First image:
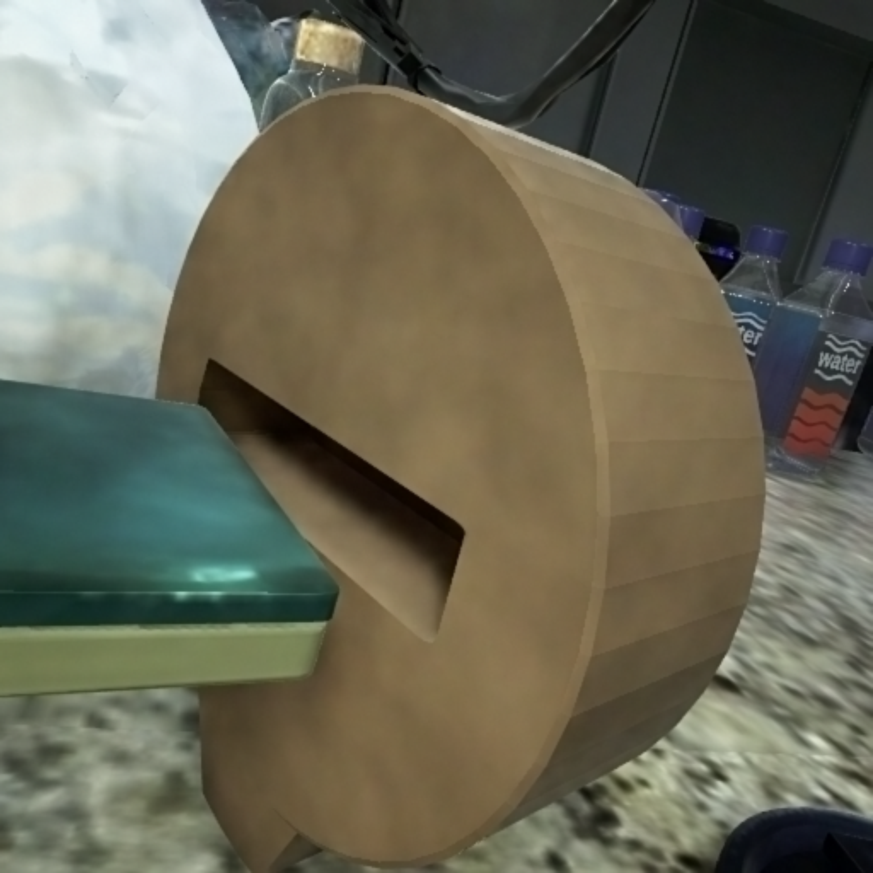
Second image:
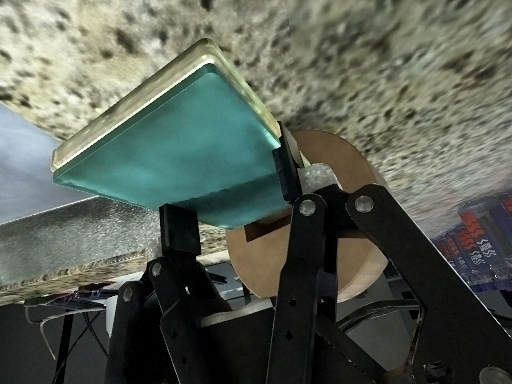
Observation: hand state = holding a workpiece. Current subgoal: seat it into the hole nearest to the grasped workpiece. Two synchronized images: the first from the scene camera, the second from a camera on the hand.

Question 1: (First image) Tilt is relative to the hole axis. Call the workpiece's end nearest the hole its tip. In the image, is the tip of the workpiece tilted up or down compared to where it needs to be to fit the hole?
down

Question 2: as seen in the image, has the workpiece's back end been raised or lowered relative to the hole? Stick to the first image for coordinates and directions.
it's been raised.

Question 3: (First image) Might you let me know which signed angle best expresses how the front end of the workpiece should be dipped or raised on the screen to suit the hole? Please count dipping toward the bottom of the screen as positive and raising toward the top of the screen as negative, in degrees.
-8°

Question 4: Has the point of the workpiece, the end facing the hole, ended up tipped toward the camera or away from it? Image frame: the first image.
Toward the camera

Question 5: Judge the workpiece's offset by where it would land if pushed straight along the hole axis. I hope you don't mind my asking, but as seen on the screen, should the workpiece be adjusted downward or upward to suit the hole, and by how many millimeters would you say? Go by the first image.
Upward, 5.6 mm
